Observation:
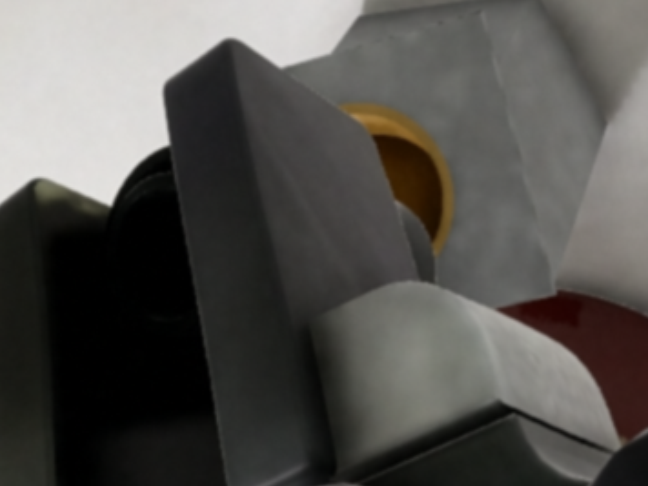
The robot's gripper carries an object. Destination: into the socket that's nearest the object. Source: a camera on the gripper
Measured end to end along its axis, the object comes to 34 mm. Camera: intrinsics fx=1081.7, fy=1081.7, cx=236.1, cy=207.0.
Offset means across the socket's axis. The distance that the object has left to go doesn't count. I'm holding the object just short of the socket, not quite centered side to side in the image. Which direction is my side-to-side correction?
Leftward.

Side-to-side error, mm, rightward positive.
5 mm

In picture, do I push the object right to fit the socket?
No

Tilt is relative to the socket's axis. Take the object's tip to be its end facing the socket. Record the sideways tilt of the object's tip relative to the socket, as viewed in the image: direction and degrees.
Right, 23.2°

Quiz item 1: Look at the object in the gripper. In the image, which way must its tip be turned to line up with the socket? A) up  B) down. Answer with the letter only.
A

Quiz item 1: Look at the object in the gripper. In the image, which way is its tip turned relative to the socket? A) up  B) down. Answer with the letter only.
B

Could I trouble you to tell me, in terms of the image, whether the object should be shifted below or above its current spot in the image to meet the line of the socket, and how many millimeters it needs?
Above, 10 mm

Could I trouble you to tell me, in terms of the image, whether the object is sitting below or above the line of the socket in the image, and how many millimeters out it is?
Below, 10 mm

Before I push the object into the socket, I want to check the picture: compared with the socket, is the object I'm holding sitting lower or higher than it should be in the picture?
lower
